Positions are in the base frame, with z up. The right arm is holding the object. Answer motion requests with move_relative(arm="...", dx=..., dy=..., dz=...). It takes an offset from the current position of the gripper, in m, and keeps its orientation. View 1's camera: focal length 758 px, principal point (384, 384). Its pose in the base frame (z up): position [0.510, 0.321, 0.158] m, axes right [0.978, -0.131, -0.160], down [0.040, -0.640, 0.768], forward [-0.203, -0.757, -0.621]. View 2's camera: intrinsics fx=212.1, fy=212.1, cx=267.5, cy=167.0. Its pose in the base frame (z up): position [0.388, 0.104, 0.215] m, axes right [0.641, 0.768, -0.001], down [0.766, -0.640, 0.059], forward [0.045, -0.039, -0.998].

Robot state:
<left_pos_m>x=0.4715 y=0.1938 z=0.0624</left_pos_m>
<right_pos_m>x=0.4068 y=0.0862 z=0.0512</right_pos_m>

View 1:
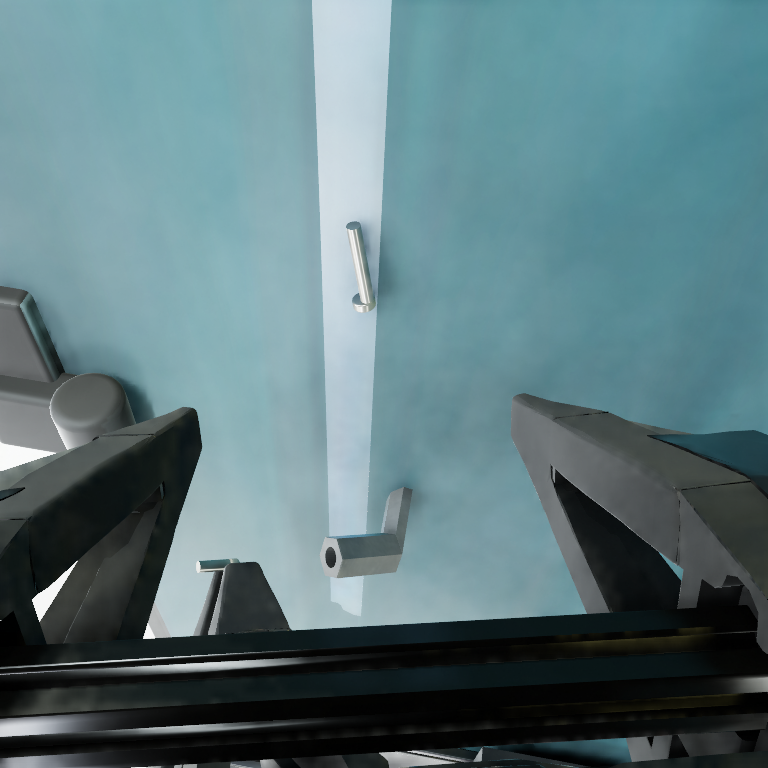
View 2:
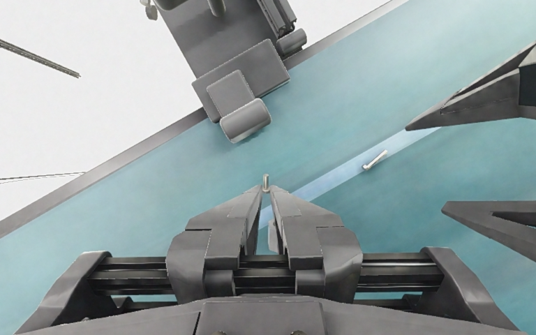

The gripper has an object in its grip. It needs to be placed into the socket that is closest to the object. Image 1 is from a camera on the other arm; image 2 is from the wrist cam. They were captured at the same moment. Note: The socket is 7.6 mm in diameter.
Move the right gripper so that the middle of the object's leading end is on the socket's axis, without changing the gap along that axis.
move_relative(arm="right", dx=0.0067, dy=0.0068, dz=0.0014)

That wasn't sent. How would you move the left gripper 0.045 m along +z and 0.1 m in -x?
move_relative(arm="left", dx=-0.1000, dy=0.0000, dz=0.0450)
